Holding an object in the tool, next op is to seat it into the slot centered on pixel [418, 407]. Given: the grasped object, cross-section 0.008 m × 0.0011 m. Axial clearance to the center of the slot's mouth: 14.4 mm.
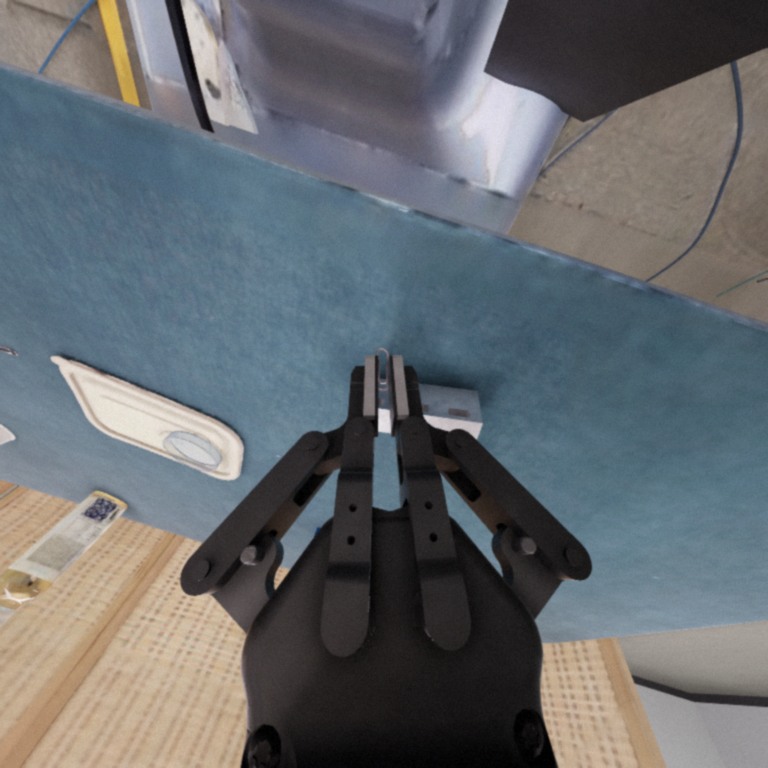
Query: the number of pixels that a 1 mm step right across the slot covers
1.6

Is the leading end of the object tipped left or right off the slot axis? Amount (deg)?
0°

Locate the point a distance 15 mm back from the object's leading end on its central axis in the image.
[382, 369]

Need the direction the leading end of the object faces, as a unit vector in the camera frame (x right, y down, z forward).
[-0.01, 0.81, 0.59]

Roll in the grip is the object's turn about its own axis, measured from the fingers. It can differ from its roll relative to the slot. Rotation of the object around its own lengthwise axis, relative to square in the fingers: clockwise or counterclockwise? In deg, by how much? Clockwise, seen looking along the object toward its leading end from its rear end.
13° clockwise

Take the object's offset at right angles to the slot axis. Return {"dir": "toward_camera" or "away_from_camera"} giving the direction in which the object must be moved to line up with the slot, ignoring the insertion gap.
{"dir": "away_from_camera"}

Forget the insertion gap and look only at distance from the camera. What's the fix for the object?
Move it away from the camera.

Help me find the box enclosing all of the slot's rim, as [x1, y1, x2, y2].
[407, 402, 429, 412]

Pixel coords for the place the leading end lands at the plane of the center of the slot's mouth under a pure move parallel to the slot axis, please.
[382, 407]

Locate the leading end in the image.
[382, 390]
